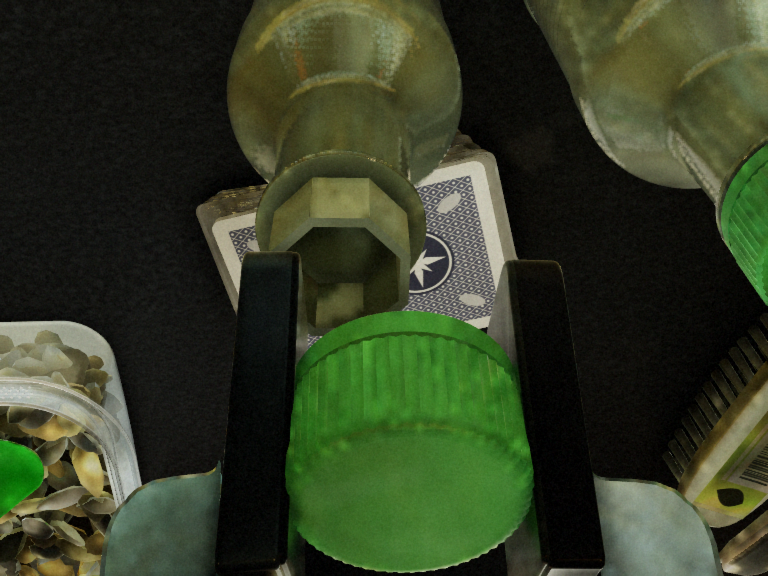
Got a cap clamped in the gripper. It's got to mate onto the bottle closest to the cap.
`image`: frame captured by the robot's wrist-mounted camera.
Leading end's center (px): (403, 394)
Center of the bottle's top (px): (338, 279)
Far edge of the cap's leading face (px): (401, 467)
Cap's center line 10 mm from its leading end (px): (407, 463)
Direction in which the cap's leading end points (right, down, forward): [-0.02, -0.64, 0.76]
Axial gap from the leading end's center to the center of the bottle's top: 2.71 cm
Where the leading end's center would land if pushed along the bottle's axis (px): (395, 268)
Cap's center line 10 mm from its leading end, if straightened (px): (407, 455)

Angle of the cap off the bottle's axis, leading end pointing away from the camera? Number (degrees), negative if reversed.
-7

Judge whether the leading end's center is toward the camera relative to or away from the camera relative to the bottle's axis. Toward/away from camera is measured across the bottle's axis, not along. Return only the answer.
Toward

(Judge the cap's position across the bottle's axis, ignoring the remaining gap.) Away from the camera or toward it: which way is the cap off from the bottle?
toward

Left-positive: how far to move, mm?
8.0 mm

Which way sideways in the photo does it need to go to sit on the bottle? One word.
left
